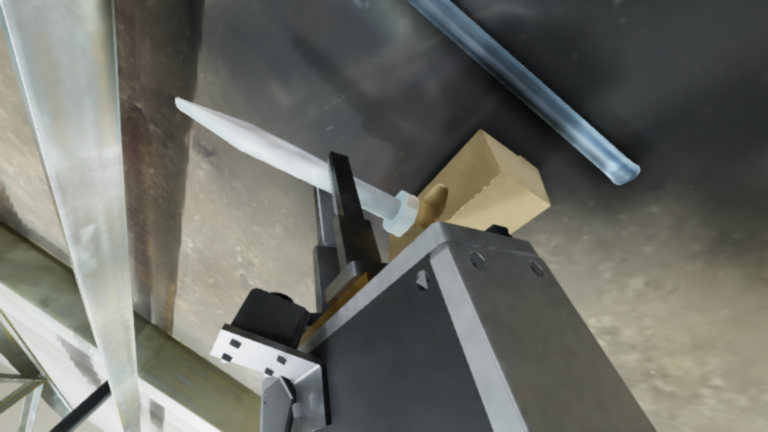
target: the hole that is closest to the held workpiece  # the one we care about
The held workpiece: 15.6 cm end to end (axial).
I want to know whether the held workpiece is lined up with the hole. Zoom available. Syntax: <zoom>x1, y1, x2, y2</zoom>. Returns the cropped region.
<zoom>190, 110, 470, 390</zoom>
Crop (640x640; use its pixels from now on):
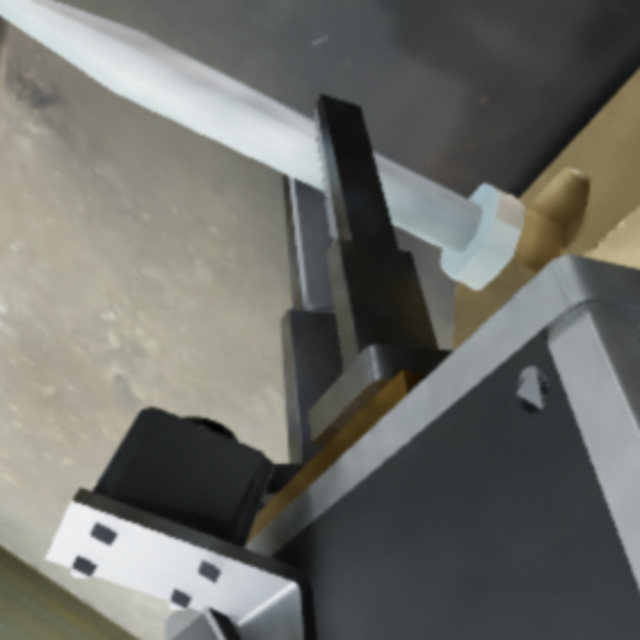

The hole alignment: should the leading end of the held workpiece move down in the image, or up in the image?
up

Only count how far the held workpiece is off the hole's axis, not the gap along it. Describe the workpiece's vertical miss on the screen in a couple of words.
Too far down

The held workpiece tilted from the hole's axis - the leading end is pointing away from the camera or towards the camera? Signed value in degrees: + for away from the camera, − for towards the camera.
+0.9
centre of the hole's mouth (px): (549, 220)
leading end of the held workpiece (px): (497, 244)
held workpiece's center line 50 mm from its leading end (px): (361, 177)
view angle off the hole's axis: 63.7 degrees
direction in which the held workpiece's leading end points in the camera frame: [0.85, 0.41, 0.33]
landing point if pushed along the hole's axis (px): (527, 260)
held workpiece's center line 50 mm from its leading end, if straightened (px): (362, 174)
